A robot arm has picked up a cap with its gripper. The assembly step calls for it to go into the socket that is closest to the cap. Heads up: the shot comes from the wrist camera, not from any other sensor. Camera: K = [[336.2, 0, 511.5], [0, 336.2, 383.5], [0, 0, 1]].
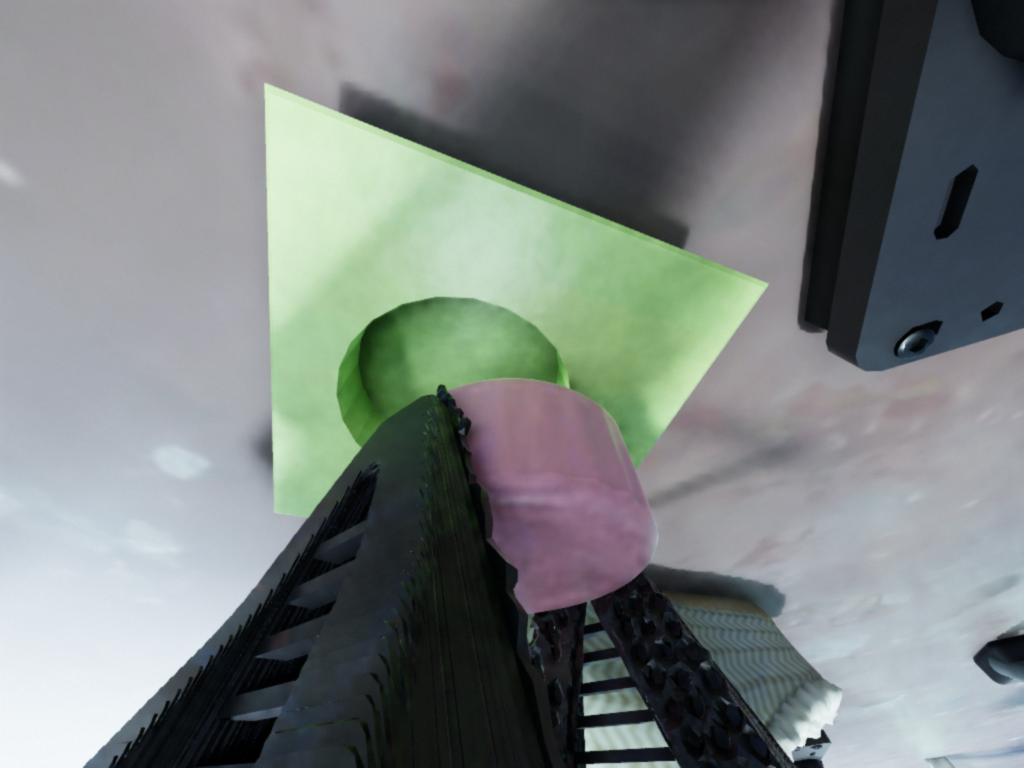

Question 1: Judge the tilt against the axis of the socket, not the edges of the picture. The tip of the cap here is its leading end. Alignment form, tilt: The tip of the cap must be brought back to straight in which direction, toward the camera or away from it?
The tip must be brought back 9.6° away from the camera.
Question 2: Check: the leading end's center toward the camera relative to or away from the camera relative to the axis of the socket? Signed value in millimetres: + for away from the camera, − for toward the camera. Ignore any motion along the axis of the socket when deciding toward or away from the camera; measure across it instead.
9
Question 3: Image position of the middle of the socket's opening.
(457, 409)
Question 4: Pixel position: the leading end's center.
(506, 458)
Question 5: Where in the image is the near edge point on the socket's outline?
(453, 296)
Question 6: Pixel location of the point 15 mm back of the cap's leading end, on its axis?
(509, 518)
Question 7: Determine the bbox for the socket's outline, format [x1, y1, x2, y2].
[336, 296, 570, 487]
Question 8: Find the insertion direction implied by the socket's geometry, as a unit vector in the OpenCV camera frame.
[-0.07, -0.52, 0.85]
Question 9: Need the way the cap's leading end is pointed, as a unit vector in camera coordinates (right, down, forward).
[-0.05, -0.66, 0.75]
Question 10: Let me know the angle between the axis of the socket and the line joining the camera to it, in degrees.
35.9°
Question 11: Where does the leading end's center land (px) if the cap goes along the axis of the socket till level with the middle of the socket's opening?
(505, 437)
